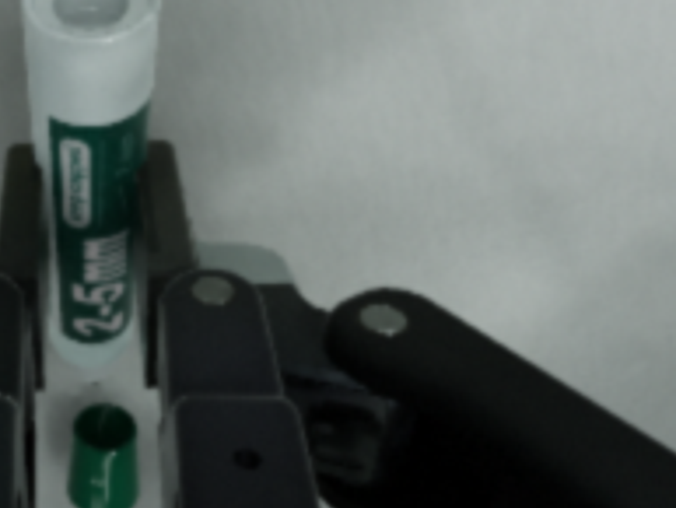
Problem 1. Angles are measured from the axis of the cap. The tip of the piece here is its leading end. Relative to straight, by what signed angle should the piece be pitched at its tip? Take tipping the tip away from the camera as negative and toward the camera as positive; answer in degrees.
+18°
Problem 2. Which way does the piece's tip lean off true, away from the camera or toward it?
Away
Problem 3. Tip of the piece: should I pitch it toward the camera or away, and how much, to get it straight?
Toward, 18°
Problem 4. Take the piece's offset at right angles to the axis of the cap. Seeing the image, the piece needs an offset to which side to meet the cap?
The right
